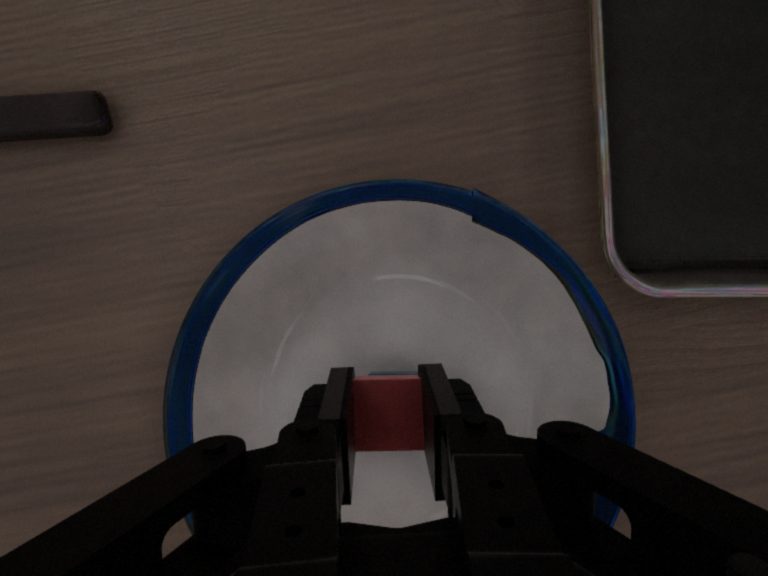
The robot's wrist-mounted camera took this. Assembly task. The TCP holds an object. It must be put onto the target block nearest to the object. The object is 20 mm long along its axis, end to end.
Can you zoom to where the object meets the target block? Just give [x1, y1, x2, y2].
[320, 300, 490, 470]
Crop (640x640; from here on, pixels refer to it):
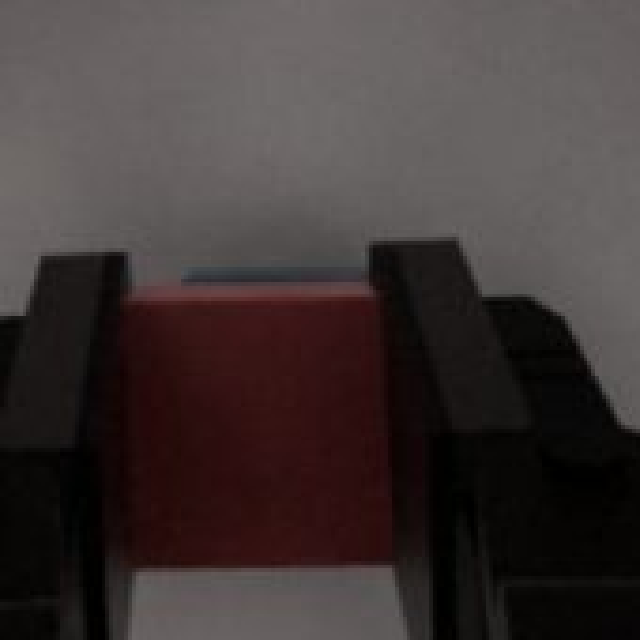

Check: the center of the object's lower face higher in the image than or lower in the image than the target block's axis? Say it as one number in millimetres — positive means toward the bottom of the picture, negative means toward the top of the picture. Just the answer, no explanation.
0

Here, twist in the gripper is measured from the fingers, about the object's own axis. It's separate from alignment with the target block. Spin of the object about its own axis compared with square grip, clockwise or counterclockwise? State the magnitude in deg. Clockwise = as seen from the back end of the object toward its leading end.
Clockwise, 1°

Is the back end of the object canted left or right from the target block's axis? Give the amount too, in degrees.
Right, 1°

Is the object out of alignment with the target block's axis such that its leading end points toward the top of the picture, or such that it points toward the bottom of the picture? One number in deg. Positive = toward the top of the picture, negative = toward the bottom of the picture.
0

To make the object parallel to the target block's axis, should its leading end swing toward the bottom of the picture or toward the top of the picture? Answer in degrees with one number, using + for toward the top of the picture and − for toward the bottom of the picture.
0

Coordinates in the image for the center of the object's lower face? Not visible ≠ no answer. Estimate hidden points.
(254, 400)

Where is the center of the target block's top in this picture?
(297, 398)

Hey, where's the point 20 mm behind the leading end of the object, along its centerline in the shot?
(255, 432)

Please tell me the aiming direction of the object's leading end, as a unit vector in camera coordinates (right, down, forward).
[0.00, 0.11, 0.99]

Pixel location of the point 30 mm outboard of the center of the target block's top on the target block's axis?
(303, 449)

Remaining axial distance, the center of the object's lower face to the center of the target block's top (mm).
Can't tell exactly when looking along the axis: roughly 0 to 6 mm. A side view would settle it.

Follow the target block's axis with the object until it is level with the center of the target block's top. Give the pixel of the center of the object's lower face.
(254, 397)

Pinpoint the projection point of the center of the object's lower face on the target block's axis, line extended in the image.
(297, 401)

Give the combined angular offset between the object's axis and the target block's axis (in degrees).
1°
